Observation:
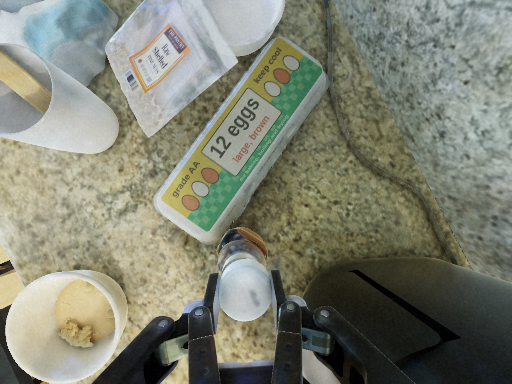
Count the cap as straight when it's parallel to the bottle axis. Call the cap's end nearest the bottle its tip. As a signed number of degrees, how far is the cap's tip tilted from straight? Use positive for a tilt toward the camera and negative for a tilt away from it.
-4°

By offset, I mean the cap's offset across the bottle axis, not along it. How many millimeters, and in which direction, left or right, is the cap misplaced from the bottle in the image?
4.1 mm, right

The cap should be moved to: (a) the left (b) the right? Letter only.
a
